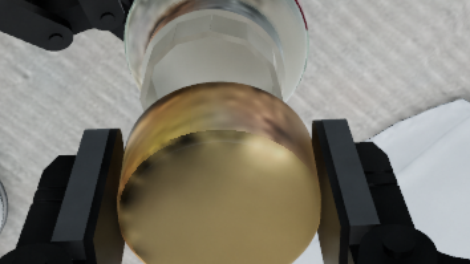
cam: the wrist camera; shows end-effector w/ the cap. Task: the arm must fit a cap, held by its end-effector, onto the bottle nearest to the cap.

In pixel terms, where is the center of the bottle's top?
(211, 98)
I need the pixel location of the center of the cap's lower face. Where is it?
(220, 162)
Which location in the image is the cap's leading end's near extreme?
(227, 80)
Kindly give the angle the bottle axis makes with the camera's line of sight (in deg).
23
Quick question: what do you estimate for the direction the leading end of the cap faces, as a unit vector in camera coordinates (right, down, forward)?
[-0.08, -0.53, 0.84]
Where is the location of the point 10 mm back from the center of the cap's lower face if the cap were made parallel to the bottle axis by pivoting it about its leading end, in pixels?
(219, 185)
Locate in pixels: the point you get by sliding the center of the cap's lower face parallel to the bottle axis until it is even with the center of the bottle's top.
(222, 112)
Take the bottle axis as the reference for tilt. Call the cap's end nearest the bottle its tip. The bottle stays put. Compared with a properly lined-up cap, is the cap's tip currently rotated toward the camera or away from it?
The tip is rotated 8° toward the camera.
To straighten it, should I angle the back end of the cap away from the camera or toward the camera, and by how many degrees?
Toward the camera, 8 degrees
